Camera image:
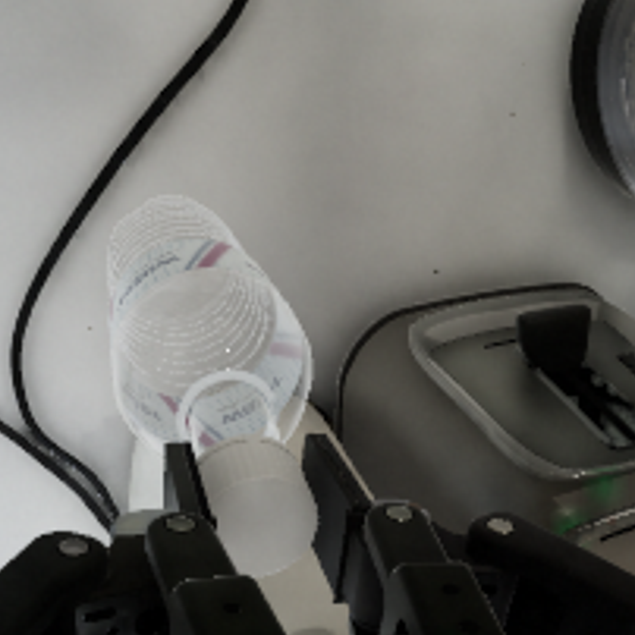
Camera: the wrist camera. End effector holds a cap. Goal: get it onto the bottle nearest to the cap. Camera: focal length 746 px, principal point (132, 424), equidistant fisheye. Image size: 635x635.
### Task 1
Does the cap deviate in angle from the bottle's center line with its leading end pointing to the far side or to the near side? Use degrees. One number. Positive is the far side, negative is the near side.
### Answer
0
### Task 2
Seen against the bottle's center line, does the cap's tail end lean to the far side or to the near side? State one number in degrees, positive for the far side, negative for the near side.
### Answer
0
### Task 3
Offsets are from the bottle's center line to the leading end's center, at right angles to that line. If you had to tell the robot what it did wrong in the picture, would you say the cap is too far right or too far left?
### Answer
I'd say it's too far left.
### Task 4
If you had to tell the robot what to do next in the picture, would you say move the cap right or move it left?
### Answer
I'd say move it right.
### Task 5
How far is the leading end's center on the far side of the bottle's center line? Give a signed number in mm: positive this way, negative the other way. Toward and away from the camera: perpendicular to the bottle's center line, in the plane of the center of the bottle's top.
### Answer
-1.6
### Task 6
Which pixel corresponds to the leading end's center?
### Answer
(244, 486)
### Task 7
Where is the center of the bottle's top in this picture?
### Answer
(238, 448)
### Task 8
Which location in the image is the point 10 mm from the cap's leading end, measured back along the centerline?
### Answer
(251, 509)
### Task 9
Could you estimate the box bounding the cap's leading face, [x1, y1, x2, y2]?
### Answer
[185, 434, 300, 533]
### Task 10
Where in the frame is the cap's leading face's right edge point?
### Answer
(299, 467)
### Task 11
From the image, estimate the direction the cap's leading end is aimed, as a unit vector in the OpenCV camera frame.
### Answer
[-0.05, -0.46, 0.89]
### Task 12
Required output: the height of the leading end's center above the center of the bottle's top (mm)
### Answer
19.2
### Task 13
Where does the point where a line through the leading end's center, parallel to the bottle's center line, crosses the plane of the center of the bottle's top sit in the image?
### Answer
(230, 445)
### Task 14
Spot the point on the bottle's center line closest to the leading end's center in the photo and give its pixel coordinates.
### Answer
(252, 489)
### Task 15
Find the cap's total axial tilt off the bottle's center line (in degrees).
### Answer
1
